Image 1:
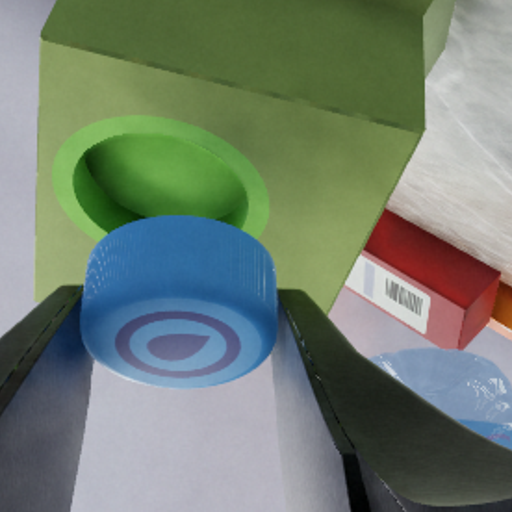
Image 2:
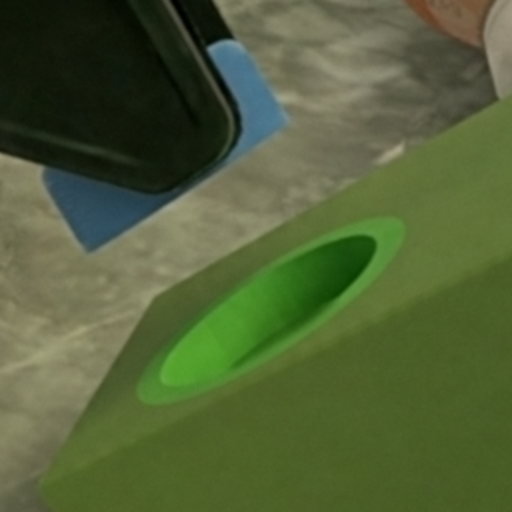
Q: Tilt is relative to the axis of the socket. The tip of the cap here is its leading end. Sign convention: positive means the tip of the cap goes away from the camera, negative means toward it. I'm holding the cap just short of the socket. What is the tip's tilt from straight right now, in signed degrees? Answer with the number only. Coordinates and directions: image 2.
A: -7

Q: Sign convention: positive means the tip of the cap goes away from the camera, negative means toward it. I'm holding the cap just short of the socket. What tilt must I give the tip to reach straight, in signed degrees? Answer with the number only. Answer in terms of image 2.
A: 7

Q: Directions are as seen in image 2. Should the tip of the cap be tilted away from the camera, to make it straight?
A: Yes

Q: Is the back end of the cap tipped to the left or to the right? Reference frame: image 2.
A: right

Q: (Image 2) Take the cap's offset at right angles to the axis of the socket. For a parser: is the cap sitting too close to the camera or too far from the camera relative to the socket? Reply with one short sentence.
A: It is too far from the camera.

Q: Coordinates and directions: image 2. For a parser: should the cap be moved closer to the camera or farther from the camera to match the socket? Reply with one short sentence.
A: It should be moved closer to the camera.
